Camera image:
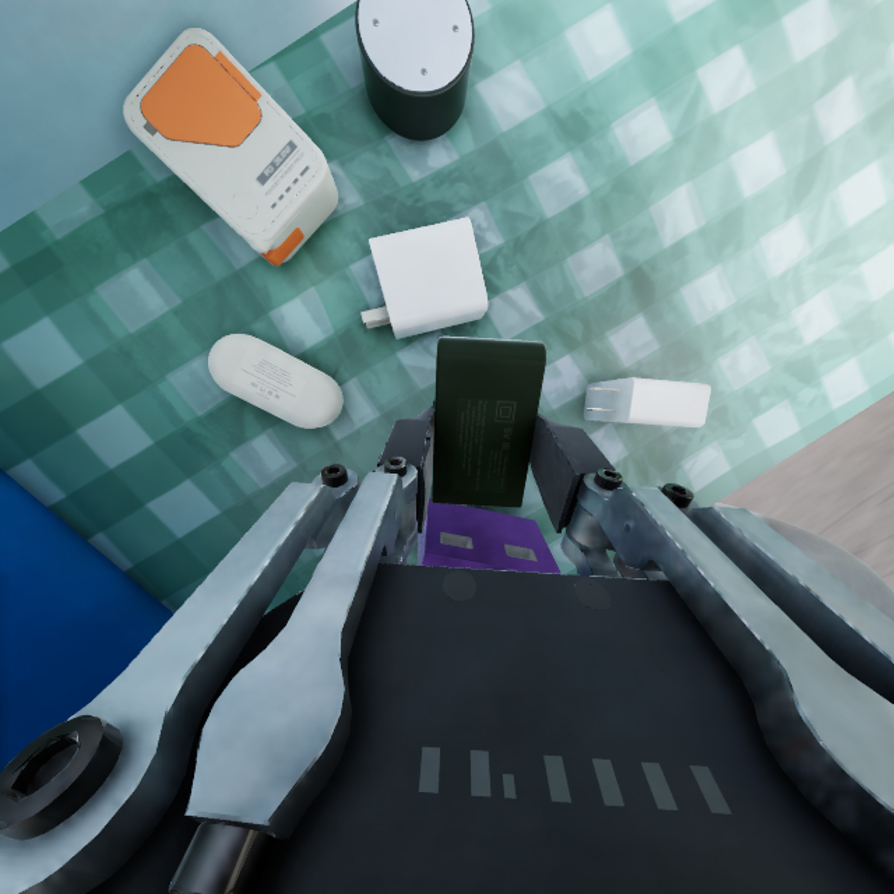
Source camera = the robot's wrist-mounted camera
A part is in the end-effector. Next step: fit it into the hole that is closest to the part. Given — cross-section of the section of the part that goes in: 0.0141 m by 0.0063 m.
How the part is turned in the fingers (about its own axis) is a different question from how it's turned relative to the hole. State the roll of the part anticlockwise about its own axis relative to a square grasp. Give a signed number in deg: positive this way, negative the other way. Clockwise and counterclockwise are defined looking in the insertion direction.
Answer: 1
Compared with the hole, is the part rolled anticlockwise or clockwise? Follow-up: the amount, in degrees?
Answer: 3° clockwise
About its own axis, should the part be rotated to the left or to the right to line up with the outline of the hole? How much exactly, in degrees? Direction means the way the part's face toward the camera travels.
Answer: 3° right
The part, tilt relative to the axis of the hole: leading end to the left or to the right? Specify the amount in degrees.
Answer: 12° right
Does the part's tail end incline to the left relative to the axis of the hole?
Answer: yes
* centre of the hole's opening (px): [456, 540]
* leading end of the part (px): [469, 503]
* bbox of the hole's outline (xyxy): [442, 532, 471, 548]
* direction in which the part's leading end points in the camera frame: [-0.05, 0.93, 0.37]
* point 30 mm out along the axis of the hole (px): [472, 495]
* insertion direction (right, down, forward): [-0.26, 0.89, 0.38]
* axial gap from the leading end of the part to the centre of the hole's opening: 24.3 mm
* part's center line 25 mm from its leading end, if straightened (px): [484, 461]
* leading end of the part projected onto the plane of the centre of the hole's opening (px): [457, 539]
